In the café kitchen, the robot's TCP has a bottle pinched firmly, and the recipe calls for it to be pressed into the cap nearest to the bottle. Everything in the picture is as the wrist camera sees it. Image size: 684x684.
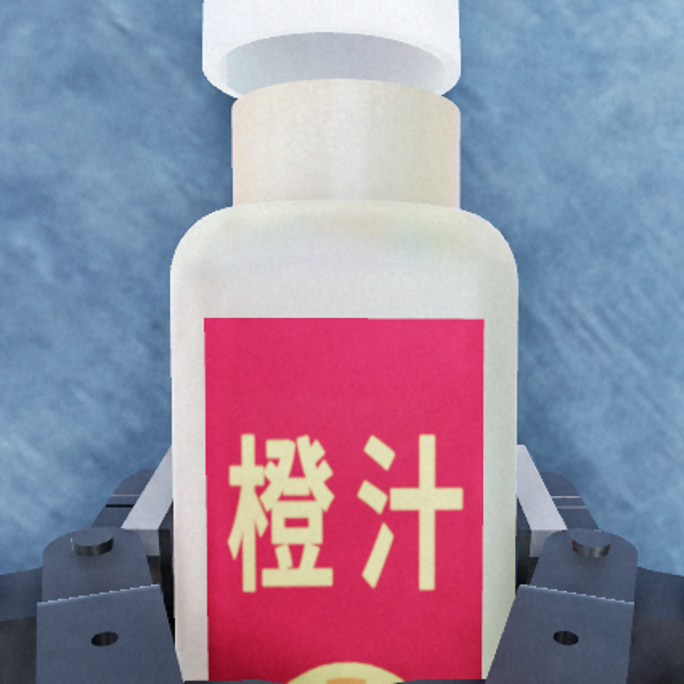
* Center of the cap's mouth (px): [333, 76]
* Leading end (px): [346, 115]
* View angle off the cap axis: 71 degrees
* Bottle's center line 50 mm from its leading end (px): [348, 437]
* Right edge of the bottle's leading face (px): [458, 117]

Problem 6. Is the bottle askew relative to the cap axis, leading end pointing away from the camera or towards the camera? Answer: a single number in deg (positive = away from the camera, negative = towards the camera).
-1

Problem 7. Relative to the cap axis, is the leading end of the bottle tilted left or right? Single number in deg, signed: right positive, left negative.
0
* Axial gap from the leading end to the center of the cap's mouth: 6 mm
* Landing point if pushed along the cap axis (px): [346, 76]
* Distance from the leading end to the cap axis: 2 mm
